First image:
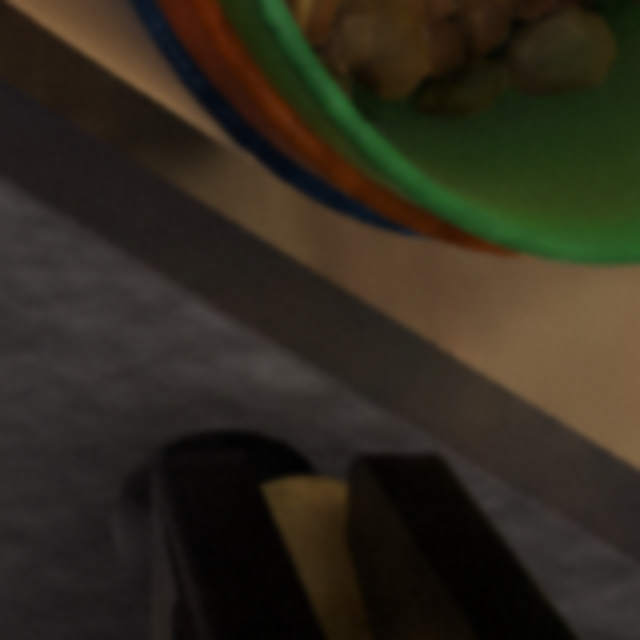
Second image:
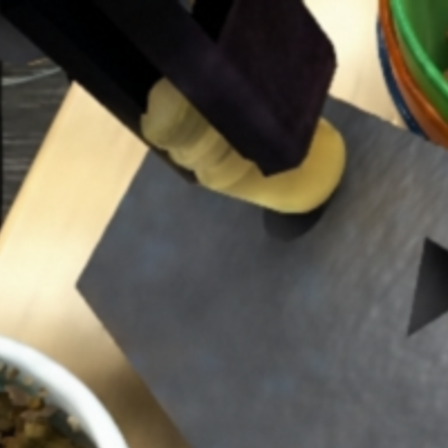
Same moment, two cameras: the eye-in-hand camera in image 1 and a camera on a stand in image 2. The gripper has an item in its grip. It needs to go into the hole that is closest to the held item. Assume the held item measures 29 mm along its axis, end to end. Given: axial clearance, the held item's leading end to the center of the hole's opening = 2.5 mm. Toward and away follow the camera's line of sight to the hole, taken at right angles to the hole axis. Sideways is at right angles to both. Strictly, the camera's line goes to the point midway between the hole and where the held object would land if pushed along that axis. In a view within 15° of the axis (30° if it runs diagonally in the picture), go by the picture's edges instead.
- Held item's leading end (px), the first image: (293, 531)
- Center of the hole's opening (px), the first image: (219, 520)
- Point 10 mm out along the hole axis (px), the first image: (225, 599)
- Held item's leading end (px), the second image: (315, 170)
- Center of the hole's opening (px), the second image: (300, 190)
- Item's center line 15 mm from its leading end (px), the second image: (240, 140)
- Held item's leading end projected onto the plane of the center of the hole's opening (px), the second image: (326, 177)
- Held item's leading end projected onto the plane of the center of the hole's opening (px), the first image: (290, 512)

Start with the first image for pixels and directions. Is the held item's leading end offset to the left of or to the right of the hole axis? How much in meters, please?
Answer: Right, 0.0055 m

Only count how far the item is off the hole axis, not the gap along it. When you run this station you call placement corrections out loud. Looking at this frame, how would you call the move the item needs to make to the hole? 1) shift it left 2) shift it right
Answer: 1

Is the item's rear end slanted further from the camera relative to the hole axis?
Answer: Yes

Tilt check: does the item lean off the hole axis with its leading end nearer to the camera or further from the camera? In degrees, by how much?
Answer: Nearer, 9 deg
